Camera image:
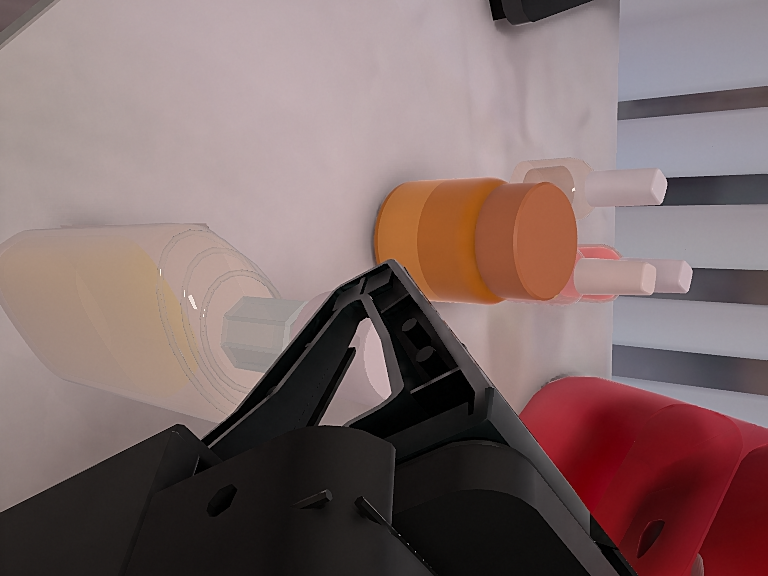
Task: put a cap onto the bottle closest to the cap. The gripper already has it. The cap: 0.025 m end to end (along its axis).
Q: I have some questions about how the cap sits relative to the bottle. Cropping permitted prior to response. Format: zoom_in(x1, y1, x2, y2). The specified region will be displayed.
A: zoom_in(250, 260, 440, 450)
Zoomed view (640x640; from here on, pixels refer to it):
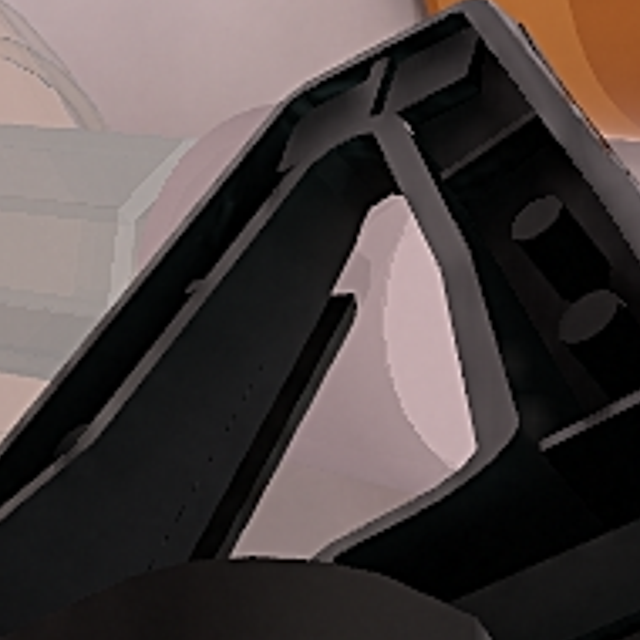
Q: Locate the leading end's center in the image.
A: (287, 278)
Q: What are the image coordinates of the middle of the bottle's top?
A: (210, 271)
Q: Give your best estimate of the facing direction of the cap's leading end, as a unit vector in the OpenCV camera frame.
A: [-0.61, -0.02, 0.80]
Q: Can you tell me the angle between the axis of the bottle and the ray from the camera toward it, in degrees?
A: 43
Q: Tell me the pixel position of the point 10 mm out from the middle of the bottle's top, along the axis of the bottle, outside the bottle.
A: (328, 286)
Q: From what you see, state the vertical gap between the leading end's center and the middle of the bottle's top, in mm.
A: 4.2
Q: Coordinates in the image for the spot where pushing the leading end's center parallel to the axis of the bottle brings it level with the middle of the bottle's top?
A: (240, 272)
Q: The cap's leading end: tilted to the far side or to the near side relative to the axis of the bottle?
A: far side
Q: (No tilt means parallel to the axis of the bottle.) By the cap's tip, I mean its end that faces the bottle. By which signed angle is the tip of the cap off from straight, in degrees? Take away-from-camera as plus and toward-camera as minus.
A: +10°
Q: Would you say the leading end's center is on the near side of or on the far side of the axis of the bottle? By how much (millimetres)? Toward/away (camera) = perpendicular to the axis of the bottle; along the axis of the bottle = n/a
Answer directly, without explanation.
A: 2.5 mm to the far side
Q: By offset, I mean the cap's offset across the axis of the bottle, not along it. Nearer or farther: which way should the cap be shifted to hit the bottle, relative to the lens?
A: Nearer
